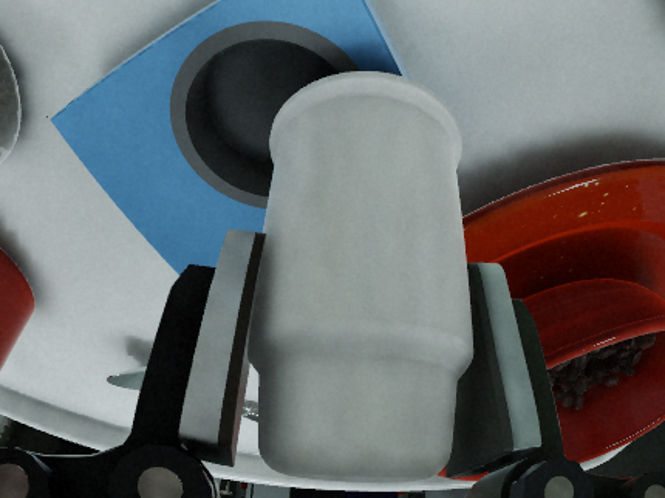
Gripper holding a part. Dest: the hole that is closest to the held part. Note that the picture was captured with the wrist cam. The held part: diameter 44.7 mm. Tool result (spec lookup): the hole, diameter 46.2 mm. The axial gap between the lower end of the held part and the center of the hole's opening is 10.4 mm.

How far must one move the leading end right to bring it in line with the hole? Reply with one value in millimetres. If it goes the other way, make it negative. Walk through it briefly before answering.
Leading end at (365, 147), hole at (269, 125)
Gap along the axis ≈ 10.4 mm
Pushed straight in, it lands at (364, 126)
Its miss has a component of 94.3 px right
Scale that way ≈ 3.9 px/mm
Offset = 94.3 / 3.9 = 24.2 mm
Answer: -24.2
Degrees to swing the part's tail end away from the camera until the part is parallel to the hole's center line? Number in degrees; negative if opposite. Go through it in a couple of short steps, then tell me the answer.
If it were straight, the part would be seen about 30° from end-on
It's seen about 45° from end-on
Its tail end leans 45 - 30 = 15° farther from the camera, so its leading end points closer to the camera
Answer: -15
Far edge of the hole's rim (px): (263, 196)
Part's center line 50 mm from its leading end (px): (358, 356)
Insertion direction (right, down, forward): [0.03, -0.49, 0.87]
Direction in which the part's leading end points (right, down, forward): [0.06, -0.69, 0.72]
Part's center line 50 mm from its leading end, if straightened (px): (372, 319)
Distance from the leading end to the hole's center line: 24.5 mm
